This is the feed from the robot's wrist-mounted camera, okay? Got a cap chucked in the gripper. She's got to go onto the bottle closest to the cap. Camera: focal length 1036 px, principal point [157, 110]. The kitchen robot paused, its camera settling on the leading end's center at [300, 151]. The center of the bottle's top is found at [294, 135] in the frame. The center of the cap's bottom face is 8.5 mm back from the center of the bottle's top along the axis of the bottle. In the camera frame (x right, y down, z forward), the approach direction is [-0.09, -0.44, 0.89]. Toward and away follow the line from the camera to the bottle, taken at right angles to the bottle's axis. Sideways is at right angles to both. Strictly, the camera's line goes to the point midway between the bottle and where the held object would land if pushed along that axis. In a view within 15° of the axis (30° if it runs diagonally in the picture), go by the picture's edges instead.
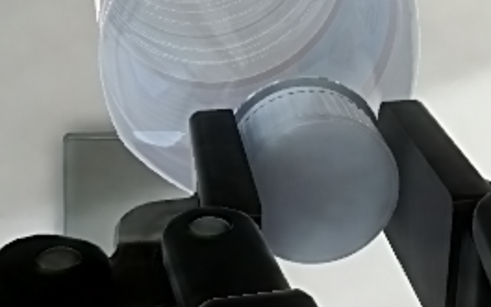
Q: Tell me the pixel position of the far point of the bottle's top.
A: [317, 187]
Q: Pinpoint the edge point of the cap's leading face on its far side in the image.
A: [329, 217]
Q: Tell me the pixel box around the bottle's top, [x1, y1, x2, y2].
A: [228, 74, 360, 193]
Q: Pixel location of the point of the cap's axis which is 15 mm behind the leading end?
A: [316, 190]
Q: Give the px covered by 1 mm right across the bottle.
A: 5.7
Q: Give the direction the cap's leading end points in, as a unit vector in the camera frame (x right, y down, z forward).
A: [-0.04, -0.36, 0.93]
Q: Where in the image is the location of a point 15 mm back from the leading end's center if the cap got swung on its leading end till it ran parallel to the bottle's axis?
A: [320, 198]
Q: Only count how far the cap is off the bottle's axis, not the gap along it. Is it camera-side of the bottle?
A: Yes.
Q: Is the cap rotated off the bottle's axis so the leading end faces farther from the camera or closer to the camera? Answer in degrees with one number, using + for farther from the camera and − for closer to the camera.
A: 6
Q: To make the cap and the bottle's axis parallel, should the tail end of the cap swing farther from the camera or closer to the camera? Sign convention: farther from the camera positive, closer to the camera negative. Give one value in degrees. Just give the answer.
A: 6
